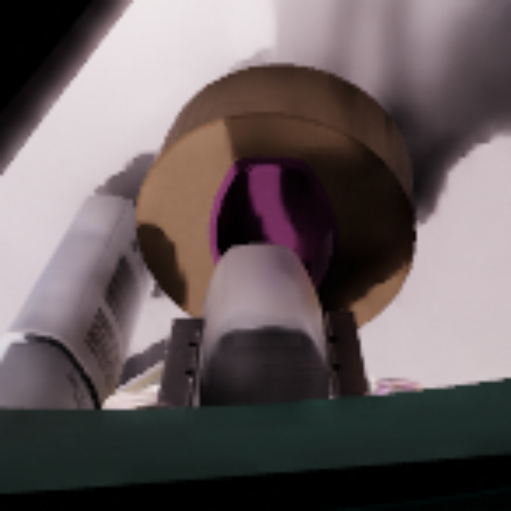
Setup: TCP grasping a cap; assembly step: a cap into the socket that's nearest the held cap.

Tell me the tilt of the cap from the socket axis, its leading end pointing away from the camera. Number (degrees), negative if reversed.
+15
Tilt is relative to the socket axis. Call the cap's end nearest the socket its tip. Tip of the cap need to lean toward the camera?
Yes
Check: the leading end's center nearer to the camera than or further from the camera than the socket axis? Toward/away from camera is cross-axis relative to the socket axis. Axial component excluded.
Further
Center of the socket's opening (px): [273, 241]
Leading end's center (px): [261, 328]
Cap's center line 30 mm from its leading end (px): [265, 386]
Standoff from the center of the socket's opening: 26.2 mm
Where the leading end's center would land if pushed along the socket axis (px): [272, 269]
